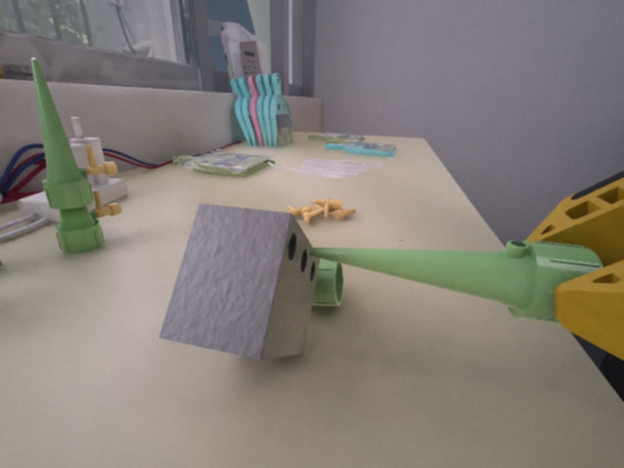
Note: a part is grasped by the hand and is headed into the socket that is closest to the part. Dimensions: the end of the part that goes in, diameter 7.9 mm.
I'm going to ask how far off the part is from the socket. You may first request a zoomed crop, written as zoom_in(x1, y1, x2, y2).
zoom_in(270, 200, 370, 300)
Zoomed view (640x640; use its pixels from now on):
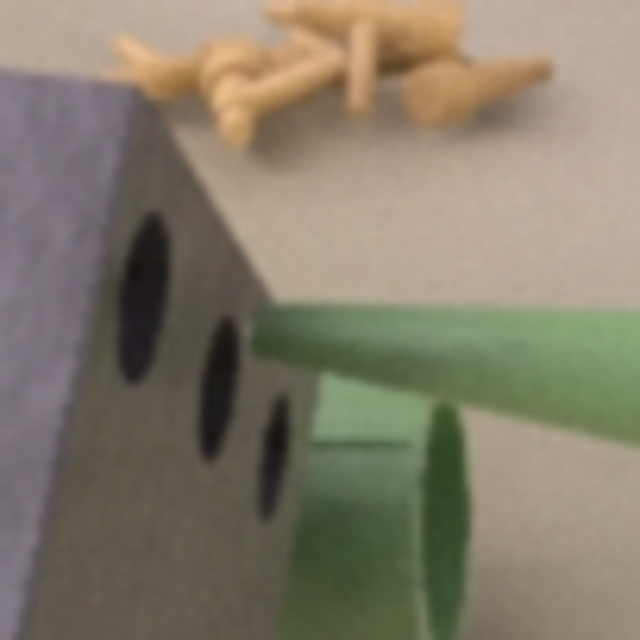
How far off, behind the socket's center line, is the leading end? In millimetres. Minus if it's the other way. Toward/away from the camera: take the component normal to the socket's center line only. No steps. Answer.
-1.2
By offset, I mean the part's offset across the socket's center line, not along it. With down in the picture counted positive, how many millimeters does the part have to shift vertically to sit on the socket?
4.4 mm
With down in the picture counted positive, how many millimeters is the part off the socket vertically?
-4.4 mm
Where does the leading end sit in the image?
x=244, y=327
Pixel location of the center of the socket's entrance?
x=219, y=388
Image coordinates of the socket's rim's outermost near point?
x=200, y=387
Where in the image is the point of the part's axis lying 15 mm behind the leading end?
x=461, y=356
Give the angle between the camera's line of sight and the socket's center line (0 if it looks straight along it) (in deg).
77°
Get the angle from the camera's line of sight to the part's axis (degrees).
77°
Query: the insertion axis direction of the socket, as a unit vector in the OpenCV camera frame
[-0.97, -0.12, 0.22]
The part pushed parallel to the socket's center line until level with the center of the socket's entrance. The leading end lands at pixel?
x=223, y=324
